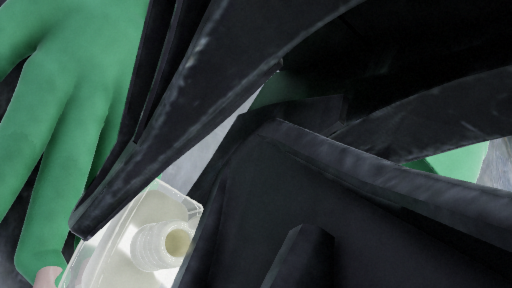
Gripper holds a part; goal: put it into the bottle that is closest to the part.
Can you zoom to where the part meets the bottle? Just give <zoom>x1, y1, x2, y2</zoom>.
<zoom>120, 170, 230, 280</zoom>
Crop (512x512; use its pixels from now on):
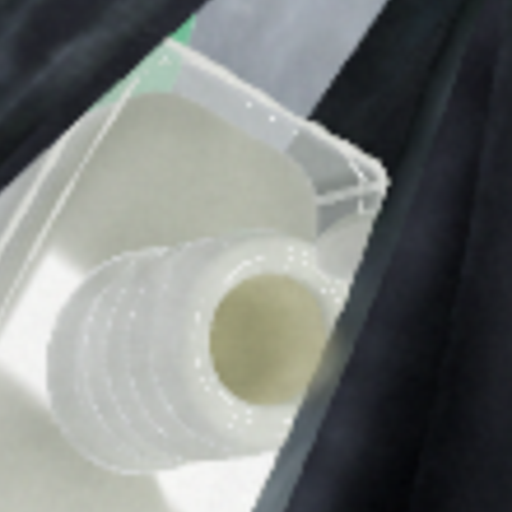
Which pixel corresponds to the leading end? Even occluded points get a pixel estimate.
x=335, y=246
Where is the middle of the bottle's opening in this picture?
x=272, y=337
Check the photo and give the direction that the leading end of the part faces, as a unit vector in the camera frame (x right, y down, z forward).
[-0.52, 0.14, 0.84]
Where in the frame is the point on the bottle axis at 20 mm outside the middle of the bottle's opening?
x=489, y=292
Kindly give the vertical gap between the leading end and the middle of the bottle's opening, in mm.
8.2 mm
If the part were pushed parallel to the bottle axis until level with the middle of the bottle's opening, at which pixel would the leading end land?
x=254, y=267
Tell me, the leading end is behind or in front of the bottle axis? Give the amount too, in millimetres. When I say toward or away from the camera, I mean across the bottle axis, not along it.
In front, 0.2 mm
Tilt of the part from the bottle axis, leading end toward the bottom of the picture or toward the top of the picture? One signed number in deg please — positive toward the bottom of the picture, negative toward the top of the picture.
-5
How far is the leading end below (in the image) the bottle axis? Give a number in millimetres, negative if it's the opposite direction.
-3.7
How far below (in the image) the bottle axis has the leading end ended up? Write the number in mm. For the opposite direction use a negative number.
-3.7
